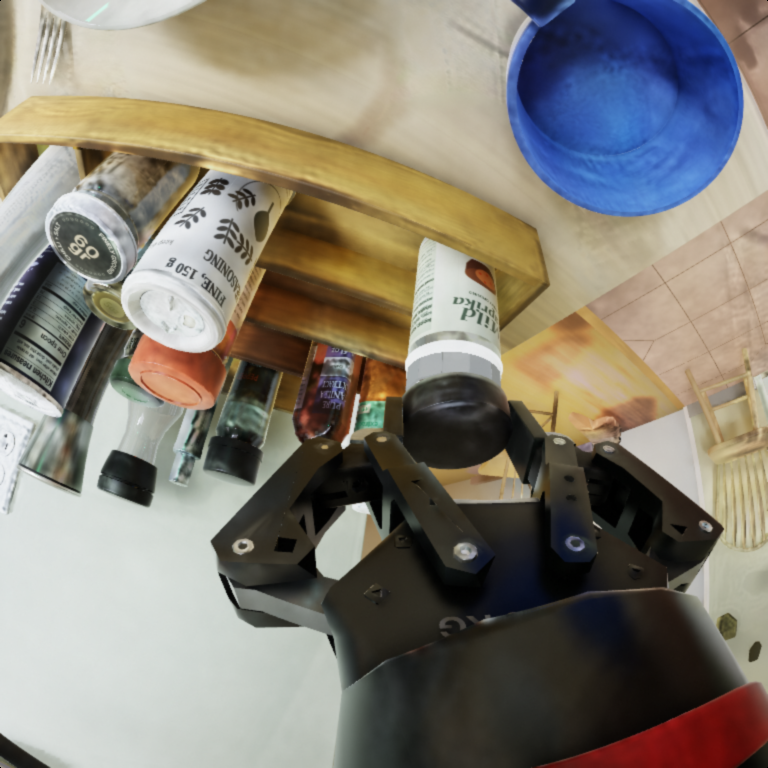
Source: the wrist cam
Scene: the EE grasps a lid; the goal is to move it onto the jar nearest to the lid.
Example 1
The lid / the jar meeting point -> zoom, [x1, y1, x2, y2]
[370, 330, 560, 520]
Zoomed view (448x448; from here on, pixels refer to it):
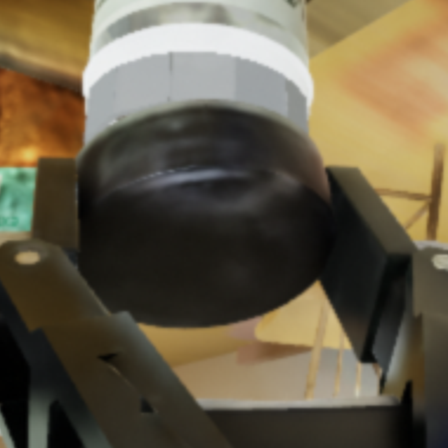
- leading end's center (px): (195, 193)
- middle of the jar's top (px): (195, 159)
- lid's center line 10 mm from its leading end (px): (200, 233)
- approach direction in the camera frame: [0.12, -0.87, 0.49]
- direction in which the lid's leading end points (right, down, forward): [0.04, -0.71, 0.70]
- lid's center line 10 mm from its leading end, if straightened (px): (193, 240)
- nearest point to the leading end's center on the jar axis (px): (193, 193)

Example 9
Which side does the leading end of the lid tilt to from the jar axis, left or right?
left

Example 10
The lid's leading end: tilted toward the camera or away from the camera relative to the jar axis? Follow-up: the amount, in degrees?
14° away

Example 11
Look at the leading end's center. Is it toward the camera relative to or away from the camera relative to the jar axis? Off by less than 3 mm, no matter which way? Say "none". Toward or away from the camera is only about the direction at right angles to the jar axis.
none

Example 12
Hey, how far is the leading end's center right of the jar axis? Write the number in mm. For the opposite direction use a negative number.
0
